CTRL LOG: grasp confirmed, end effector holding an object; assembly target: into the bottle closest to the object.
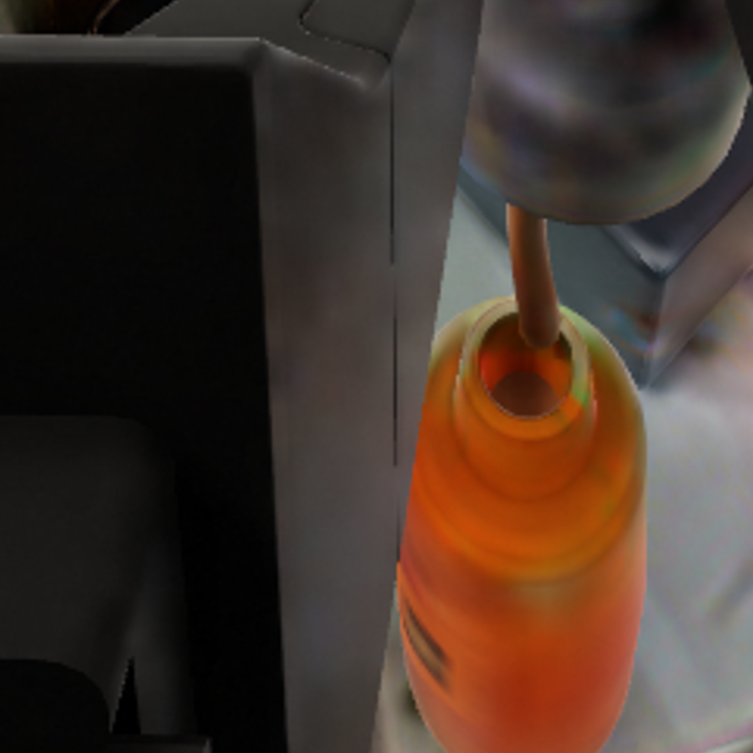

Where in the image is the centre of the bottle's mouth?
(526, 363)

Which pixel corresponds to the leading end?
(539, 326)

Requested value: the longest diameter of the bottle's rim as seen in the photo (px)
104 px

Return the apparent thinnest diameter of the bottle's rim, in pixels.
90 px

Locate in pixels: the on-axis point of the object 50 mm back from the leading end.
(552, 188)

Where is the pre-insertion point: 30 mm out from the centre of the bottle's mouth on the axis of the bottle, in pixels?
(529, 253)

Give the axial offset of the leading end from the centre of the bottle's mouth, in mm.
1.2 mm

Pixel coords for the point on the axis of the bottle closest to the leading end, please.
(526, 359)

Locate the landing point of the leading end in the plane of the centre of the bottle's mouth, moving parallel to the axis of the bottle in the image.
(539, 330)

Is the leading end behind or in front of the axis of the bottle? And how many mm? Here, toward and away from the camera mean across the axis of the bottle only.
behind, 5.0 mm

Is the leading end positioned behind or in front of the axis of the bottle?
behind

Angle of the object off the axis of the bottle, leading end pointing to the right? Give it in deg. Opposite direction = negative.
-1

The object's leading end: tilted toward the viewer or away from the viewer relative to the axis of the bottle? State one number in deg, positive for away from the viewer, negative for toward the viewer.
9

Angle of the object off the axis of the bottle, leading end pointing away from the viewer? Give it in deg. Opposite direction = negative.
9
